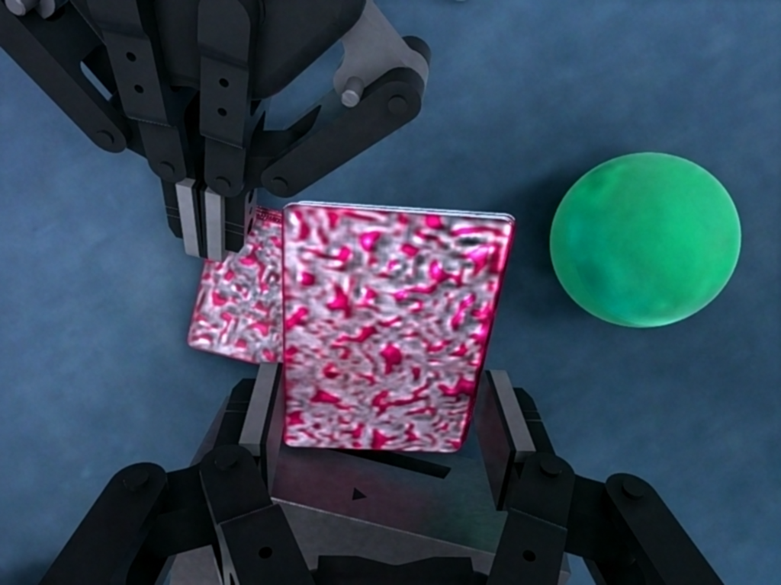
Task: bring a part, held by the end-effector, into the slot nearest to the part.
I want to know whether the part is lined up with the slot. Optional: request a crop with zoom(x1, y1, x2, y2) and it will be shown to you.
zoom(170, 200, 550, 580)
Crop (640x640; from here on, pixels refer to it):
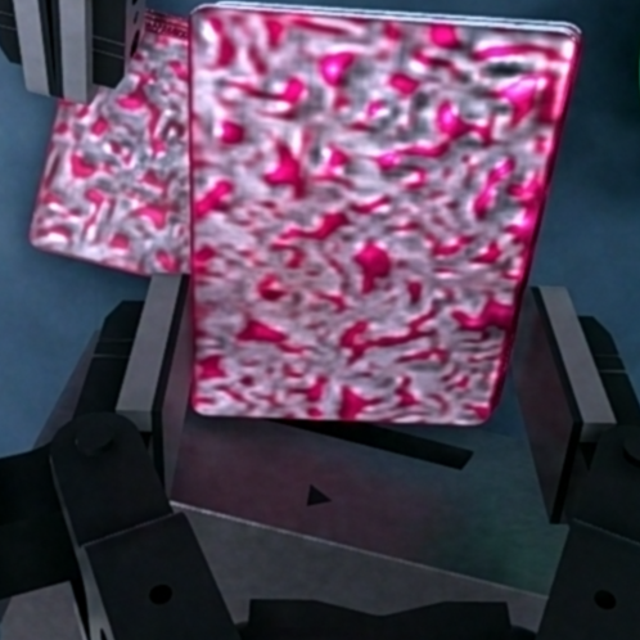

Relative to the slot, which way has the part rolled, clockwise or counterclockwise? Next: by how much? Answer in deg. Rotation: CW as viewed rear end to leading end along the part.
7.5° counterclockwise

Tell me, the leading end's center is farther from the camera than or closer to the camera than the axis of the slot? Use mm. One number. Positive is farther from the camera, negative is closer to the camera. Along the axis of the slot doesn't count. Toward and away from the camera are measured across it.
-1.7

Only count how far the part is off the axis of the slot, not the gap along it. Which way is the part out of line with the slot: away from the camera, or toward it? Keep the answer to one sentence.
It is out of line toward the camera.

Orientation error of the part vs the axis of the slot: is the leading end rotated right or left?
Right

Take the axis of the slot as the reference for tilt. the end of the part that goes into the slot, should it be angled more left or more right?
left

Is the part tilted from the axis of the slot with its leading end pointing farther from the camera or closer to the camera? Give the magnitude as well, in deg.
6.3° farther

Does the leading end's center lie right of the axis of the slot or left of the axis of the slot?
Right

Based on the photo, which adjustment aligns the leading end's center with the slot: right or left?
Left
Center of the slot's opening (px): (328, 424)
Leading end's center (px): (348, 416)
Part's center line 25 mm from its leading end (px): (358, 325)
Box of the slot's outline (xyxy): [176, 381, 473, 466]
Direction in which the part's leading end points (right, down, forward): [-0.09, 0.83, 0.55]
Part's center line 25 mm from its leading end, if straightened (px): (381, 321)
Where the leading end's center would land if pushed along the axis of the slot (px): (341, 435)
